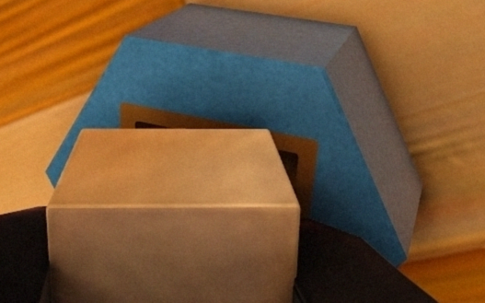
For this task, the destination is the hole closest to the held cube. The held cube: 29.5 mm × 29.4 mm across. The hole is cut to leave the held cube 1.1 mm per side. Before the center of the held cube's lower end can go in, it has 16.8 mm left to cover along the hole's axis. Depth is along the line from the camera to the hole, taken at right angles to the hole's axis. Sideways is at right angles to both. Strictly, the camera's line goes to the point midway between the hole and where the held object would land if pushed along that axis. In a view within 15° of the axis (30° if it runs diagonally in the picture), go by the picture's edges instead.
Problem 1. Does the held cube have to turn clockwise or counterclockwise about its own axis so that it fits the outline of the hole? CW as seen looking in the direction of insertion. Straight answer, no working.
clockwise
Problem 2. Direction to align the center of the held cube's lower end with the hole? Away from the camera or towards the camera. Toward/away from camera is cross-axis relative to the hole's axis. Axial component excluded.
away
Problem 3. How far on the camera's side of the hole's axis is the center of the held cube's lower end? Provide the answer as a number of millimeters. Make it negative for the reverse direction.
8
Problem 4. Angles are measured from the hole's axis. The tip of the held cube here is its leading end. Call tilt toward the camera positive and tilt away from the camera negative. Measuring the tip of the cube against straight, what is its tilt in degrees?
-18°
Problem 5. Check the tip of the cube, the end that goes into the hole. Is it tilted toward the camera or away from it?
Away from it
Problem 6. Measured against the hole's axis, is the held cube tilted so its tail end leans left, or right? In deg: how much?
right, 16 deg
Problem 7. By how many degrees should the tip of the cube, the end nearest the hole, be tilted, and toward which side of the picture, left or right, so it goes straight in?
16° to the right
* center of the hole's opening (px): [209, 212]
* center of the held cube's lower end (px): [175, 214]
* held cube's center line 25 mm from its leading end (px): [174, 297]
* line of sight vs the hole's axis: 36 deg
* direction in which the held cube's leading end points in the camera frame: [-0.04, -0.29, 0.96]
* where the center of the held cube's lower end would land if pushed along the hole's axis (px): [212, 171]
